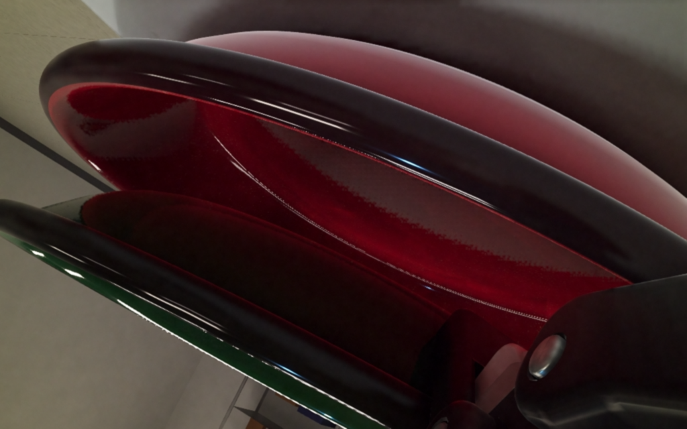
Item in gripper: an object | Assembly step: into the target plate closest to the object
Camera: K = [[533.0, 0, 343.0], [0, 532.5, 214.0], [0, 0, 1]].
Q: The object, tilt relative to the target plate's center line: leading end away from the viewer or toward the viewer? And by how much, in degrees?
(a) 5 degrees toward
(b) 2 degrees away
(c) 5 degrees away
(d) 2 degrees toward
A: c

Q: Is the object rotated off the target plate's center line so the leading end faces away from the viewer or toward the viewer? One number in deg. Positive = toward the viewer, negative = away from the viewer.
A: -5

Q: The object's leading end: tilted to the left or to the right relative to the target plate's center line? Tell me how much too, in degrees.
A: Right, 1 degree
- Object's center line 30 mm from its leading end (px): [302, 394]
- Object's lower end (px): [341, 318]

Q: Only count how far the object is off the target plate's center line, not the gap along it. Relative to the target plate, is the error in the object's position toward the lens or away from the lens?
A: Away from the lens

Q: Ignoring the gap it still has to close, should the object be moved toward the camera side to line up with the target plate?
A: Yes
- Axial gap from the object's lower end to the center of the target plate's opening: 10.3 mm
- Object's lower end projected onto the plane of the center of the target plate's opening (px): [352, 293]
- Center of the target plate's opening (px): [383, 302]
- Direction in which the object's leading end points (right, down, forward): [0.45, -0.83, 0.34]
